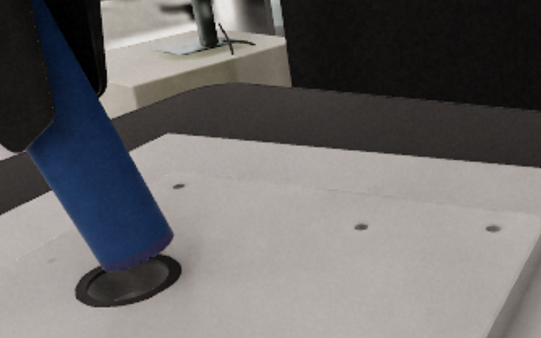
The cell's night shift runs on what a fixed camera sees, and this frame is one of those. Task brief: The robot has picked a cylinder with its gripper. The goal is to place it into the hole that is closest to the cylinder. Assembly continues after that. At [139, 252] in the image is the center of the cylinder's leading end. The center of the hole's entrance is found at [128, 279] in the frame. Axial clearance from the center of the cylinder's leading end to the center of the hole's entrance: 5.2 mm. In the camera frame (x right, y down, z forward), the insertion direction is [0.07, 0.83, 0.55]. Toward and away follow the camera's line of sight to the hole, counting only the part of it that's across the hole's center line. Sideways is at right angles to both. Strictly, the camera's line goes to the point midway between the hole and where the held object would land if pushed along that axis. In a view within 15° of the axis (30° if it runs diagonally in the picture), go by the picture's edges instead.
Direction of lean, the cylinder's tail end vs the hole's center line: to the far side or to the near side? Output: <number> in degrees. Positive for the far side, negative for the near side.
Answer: 8

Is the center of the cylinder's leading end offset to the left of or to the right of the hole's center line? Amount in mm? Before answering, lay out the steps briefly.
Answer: Leading end at [139, 252], hole at [128, 279]
Gap along the axis ≈ 5.2 mm
Pushed straight in, it lands at [146, 273]
Its miss has a component of 19.1 px right
Scale that way ≈ 4.93 px/mm
Offset = 19.1 / 4.93 = 3.9 mm
Answer: 3.9 mm right

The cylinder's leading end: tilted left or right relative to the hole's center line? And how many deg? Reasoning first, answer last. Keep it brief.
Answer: Leading end at [139, 252]
30 mm back along its center line: [59, 117]
If it were straight, that would be at [95, 110]
The difference has a component of 37.1 px left
At about 5.72 px/mm, that's 37.1 / 5.72 = 6.5 mm
Its tail end leans asin(6.5 / 30) = 13° that way, so its leading end points right
Answer: 13 degrees right

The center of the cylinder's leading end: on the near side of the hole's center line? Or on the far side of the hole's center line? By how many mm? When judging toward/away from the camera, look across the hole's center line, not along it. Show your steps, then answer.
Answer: Leading end at [139, 252], hole at [128, 279]
Gap along the axis ≈ 5.2 mm
Pushed straight in, it lands at [146, 273]
Its miss has a component of 0.7 px to the far side
Scale that way ≈ 2.15 px/mm
Offset = 0.7 / 2.15 = 0.3 mm
Answer: 0.3 mm to the far side
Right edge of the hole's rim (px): [168, 268]
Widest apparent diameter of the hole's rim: 85 px
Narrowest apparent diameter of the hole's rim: 37 px
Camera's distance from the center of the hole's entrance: 14.6 cm
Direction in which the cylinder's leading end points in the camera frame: [0.33, 0.81, 0.49]
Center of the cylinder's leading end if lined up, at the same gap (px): [121, 257]
